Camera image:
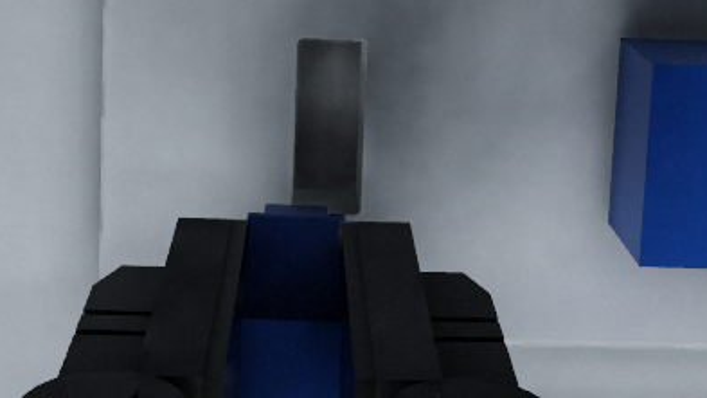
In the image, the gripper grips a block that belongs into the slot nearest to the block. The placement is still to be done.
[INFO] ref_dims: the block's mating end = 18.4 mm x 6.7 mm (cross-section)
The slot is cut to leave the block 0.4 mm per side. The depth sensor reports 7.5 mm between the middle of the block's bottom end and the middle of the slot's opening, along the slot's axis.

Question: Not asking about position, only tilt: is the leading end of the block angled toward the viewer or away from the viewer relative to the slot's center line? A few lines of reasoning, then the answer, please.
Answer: If it were straight, the block would be seen about 18° from end-on
It's seen about 17° from end-on
Its rear end leans 18 - 17 = 1° toward the viewer, so its leading end points away from the viewer
=> away
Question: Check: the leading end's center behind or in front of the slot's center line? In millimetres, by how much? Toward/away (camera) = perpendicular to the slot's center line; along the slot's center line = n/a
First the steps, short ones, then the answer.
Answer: Leading end at (292, 289), slot at (328, 127)
Gap along the axis ≈ 7.5 mm
Pushed straight in, it lands at (292, 268)
Its miss has a component of 137.5 px away from the viewer
Scale that way ≈ 8.8 px/mm
Offset = 137.5 / 8.8 = 15.6 mm
=> 15.6 mm behind
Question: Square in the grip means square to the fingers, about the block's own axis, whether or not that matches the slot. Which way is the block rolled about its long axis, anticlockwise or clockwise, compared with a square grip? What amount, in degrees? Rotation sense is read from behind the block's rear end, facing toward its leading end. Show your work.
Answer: Across its leading end, its midline runs from (261, 288) to (324, 291)
Square in the fingers, that would run from (261, 288) to (324, 290)
So it's rolled about 1° clockwise
=> 1° clockwise
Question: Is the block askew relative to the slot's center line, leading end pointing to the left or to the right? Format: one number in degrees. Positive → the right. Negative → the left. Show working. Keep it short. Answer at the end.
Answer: Leading end at (292, 289)
20 mm back along its center line: (290, 351)
If it were straight, that would be at (294, 357)
The difference has a component of 3.3 px to the left
At about 10.62 px/mm, that's 3.3 / 10.62 = 0.3 mm
Its rear end leans asin(0.3 / 20) = 1° that way, so its leading end points to the right
=> 1
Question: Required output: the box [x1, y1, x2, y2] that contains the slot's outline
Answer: [293, 41, 364, 212]
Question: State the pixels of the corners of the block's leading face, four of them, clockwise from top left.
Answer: (265, 203), (328, 206), (320, 374), (257, 372)
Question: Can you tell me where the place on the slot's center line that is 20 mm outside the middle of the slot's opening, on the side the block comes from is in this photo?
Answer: (334, 172)
